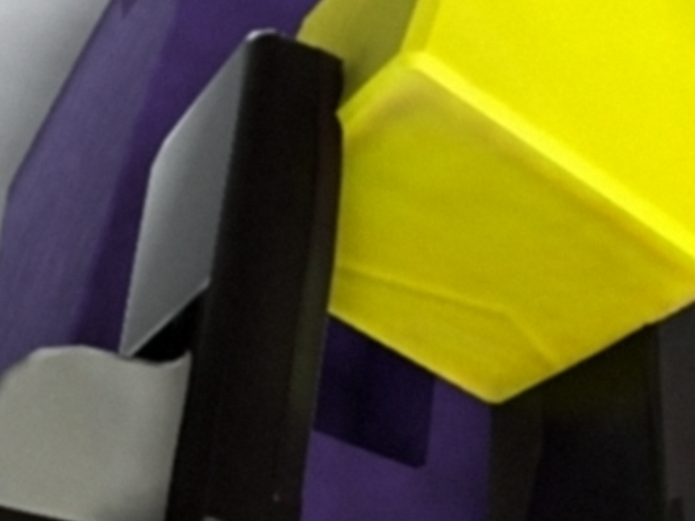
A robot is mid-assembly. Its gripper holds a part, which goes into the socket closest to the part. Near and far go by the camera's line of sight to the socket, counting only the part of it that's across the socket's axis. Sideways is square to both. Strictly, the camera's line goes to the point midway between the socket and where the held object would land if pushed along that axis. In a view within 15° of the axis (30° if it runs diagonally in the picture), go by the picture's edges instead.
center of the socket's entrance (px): [316, 296]
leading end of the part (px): [393, 210]
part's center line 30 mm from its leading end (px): [613, 39]
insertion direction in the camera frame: [-0.60, 0.45, 0.66]
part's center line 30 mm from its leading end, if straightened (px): [616, 41]
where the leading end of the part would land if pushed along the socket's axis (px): [289, 289]

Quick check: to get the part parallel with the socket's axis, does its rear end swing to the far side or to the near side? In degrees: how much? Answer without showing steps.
0°

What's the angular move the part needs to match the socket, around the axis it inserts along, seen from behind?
7 degrees counterclockwise

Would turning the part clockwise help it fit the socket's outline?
No.

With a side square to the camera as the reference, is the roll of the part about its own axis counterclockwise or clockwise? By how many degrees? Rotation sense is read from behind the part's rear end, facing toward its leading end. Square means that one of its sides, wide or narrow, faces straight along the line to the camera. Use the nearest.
counterclockwise, 27°

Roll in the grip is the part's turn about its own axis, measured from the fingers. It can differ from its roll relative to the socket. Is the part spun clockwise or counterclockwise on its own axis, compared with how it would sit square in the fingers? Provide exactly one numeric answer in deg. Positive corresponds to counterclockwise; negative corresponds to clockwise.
-12

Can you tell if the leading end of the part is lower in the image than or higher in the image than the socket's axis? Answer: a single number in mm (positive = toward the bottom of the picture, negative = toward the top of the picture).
-2.3

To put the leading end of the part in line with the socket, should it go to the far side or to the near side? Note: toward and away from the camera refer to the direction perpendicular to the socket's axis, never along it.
far side

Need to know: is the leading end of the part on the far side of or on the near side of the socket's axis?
near side
